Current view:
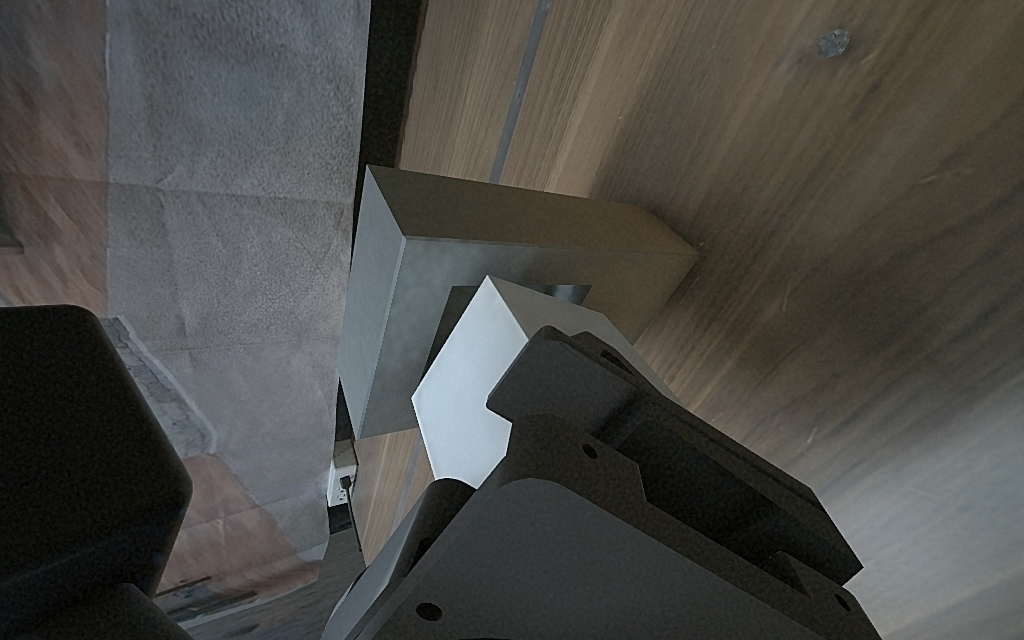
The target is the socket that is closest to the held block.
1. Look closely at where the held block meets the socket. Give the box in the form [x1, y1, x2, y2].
[360, 200, 660, 500]
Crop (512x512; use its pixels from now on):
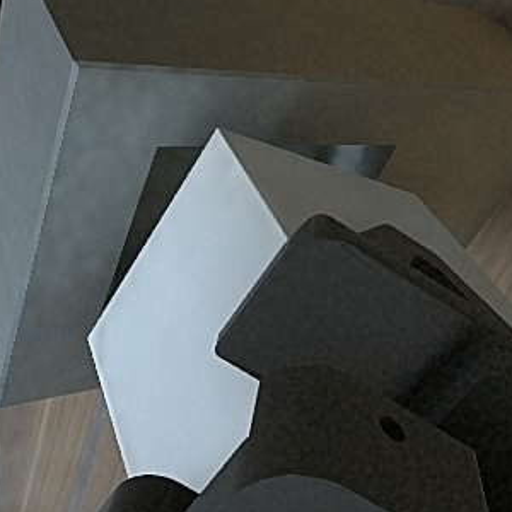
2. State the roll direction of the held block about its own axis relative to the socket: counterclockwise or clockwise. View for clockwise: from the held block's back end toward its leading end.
Clockwise
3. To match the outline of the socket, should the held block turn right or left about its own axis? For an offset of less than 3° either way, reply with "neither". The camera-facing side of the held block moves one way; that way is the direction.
Left
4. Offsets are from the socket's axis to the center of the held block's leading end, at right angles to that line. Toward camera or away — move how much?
5.7 mm away from the camera.
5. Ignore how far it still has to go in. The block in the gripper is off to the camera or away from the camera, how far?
To the camera, 5.7 mm.
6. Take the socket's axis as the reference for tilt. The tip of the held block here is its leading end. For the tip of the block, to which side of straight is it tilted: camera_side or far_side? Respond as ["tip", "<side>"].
["tip", "far_side"]
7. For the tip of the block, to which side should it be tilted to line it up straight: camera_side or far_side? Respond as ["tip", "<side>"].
["tip", "camera_side"]
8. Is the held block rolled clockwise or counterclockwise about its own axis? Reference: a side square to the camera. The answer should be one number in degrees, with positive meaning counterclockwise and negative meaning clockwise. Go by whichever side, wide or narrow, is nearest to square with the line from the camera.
36
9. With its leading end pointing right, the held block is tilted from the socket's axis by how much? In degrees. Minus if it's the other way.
1
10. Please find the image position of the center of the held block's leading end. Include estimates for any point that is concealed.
[258, 262]
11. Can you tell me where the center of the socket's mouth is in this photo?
[243, 246]
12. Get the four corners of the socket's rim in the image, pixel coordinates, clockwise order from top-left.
[157, 146], [397, 144], [299, 311], [89, 346]
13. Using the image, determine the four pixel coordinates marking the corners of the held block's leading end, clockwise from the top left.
[217, 126], [415, 194], [286, 357], [86, 337]
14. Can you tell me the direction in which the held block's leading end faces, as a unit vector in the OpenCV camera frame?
[-0.38, -0.62, 0.69]
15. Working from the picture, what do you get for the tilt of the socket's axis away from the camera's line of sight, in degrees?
56
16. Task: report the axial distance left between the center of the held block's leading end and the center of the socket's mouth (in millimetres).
10.6
